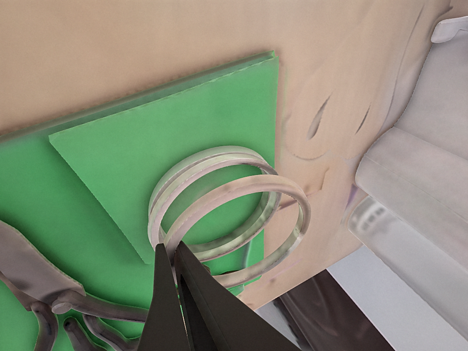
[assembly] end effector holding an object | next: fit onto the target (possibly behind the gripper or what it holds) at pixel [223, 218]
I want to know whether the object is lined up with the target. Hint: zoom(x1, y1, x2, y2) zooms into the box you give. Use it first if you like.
zoom(60, 81, 330, 351)
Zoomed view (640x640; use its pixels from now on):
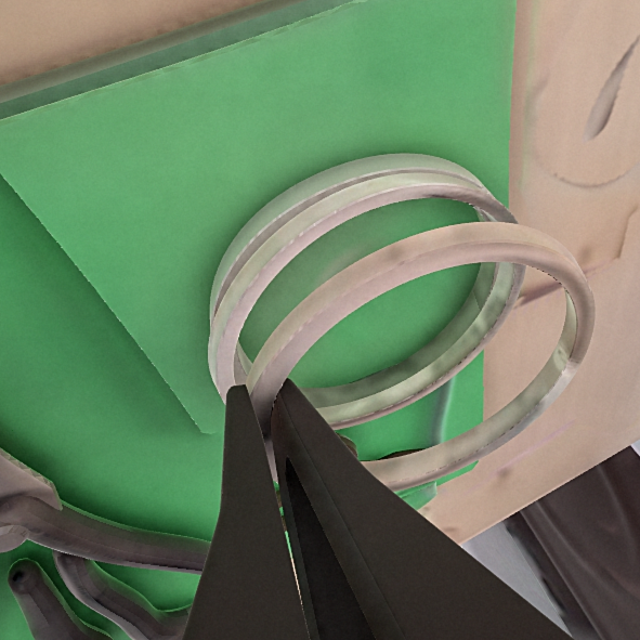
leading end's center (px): (429, 367)
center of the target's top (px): (386, 325)
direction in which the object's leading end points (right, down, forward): [-0.37, -0.60, 0.70]
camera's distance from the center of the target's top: 15.9 cm
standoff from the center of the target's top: 17.3 mm
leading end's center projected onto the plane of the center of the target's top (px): (398, 319)
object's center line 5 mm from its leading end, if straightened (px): (439, 383)

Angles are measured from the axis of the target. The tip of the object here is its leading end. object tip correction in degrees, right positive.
-5

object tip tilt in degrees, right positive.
5

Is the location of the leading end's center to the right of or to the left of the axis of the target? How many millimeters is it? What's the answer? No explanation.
right, 3.4 mm

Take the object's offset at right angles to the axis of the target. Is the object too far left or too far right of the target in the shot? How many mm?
Right, 3.4 mm
